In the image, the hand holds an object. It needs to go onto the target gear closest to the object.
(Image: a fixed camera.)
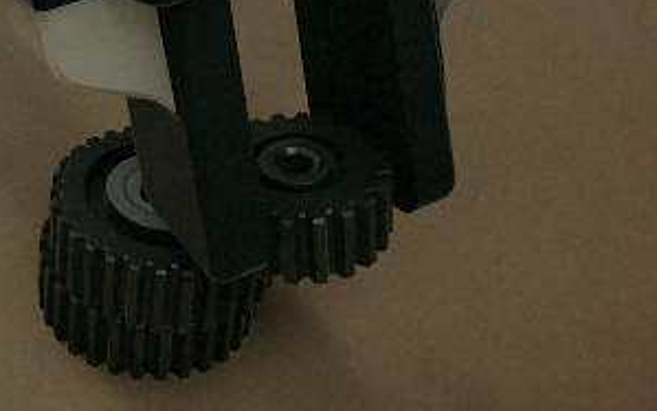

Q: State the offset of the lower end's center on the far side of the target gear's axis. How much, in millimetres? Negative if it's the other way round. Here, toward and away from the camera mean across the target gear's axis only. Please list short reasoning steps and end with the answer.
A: Lower end at (299, 223), target gear at (166, 188)
Gap along the axis ≈ 5.3 mm
Pushed straight on, it lands at (294, 256)
Its miss has a component of 45.5 px closer to the camera
Scale that way ≈ 4.87 px/mm
Offset = 45.5 / 4.87 = 9.3 mm
So: -9.3

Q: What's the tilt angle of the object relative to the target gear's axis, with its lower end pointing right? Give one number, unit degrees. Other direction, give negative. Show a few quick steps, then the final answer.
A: Lower end at (299, 223)
10 mm back along its center line: (295, 158)
If it were straight, that would be at (310, 159)
The difference has a component of 14.6 px left
At about 8.49 px/mm, that's 14.6 / 8.49 = 1.7 mm
Its back end leans asin(1.7 / 10) = 10° that way, so its lower end points right
So: 10
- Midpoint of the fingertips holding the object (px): (292, 196)
